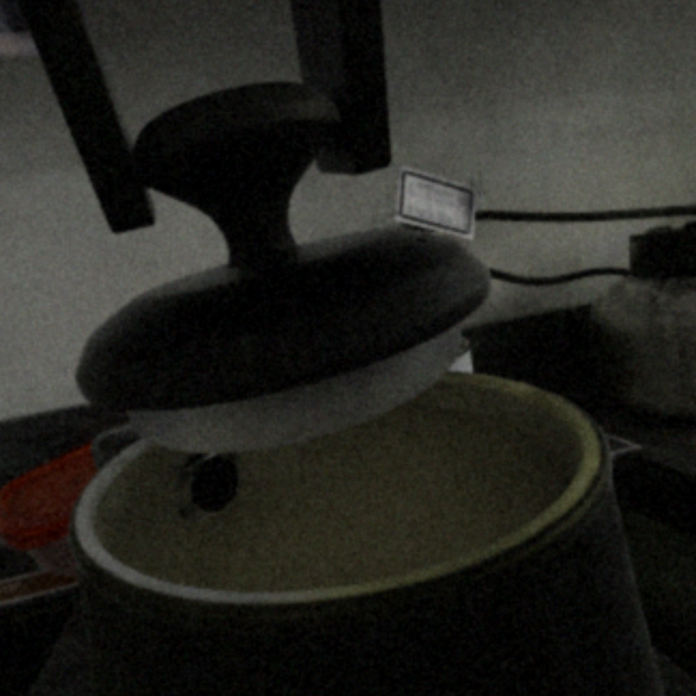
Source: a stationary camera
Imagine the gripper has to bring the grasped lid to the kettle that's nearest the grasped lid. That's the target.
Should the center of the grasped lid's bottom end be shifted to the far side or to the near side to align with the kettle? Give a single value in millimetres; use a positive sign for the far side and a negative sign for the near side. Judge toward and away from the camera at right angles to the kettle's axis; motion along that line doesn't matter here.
-19.2
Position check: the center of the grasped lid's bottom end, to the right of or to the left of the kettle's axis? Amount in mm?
Left, 3.2 mm
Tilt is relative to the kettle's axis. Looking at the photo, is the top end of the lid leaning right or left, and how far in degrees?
Left, 4°
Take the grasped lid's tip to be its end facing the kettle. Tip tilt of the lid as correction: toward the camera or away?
As correction, the tip should be tilted 8° toward the camera.
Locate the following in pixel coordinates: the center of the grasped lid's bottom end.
(292, 363)
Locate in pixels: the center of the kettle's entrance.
(320, 429)
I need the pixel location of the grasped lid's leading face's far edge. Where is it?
(286, 326)
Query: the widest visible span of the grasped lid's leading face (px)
336 px
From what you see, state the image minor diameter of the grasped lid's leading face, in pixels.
117 px
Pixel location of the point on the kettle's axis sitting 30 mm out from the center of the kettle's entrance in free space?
(290, 255)
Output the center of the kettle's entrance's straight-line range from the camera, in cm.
7.2 cm
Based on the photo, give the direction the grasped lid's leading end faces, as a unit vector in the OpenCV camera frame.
[0.24, 0.90, 0.35]
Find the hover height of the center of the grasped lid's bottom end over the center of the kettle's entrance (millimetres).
9.1 mm
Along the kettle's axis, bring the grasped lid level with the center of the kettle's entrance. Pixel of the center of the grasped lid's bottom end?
(299, 402)
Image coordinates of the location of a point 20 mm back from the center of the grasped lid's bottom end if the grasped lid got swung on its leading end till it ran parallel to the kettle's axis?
(274, 270)
